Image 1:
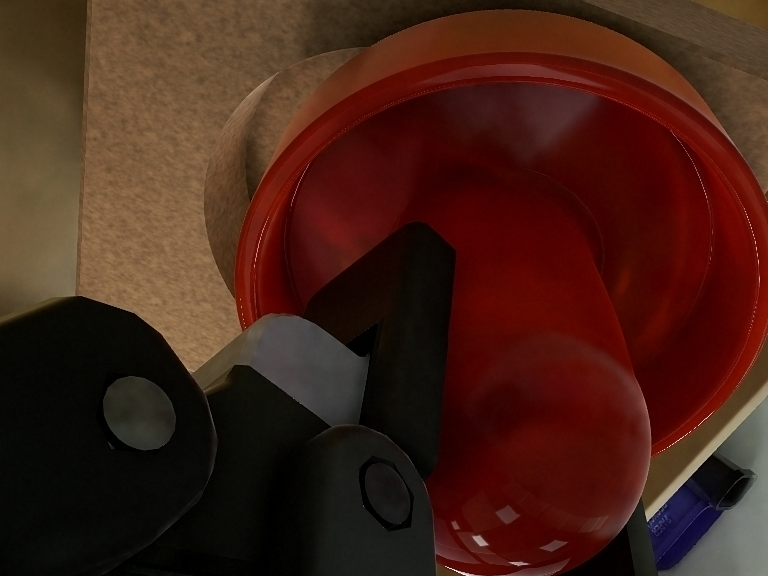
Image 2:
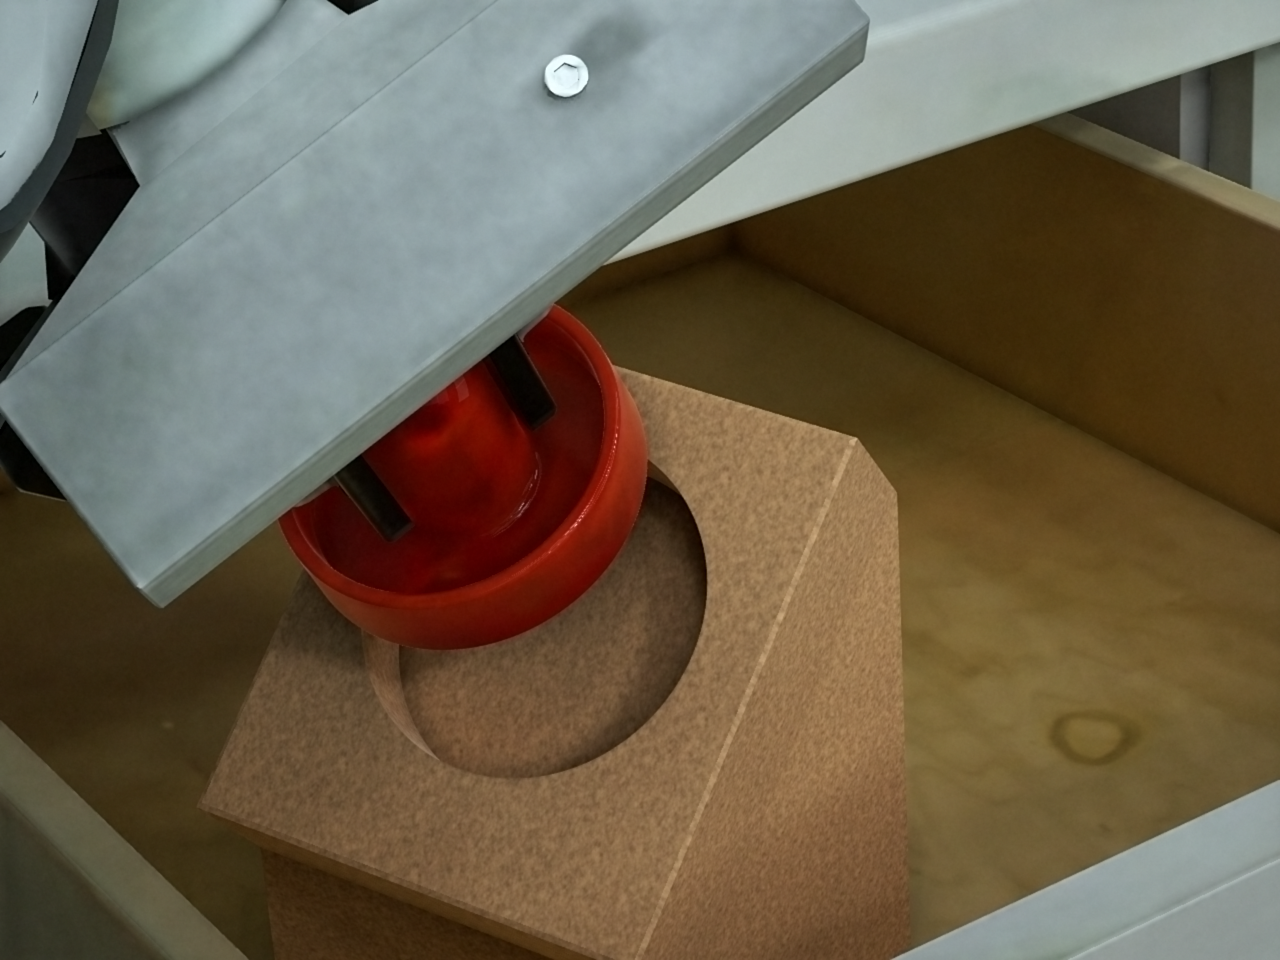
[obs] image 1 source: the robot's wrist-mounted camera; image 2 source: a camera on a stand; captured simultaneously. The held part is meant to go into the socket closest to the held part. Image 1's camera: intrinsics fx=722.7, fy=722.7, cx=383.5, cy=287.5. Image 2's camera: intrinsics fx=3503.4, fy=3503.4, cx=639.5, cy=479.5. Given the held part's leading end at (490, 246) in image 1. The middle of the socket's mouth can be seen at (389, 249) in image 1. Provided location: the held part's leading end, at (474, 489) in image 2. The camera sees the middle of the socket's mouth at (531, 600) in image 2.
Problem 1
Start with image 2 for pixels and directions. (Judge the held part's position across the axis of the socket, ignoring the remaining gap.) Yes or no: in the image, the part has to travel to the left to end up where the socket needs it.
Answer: No

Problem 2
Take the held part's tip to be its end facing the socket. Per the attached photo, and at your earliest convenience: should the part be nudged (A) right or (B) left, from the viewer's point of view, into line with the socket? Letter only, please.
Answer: A

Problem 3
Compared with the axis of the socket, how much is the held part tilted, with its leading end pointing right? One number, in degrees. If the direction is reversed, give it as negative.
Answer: -2

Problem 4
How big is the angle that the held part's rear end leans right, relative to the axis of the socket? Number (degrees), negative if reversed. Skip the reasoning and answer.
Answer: 2

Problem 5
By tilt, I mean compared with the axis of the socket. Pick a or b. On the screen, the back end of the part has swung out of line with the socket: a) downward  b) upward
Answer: b

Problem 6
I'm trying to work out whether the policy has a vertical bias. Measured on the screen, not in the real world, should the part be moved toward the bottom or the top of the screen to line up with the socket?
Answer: Bottom

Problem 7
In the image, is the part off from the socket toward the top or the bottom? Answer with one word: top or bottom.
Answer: top
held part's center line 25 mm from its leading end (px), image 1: (495, 343)
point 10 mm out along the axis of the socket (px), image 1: (376, 277)
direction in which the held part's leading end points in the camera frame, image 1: [0.09, -0.57, 0.82]
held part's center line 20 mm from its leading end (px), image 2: (442, 442)
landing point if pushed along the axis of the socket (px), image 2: (496, 510)
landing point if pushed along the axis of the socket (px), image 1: (498, 211)

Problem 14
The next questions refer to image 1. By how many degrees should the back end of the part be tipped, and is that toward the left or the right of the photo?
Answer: 8°, toward the left.

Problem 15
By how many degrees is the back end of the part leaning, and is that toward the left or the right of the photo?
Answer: 8°, toward the right.
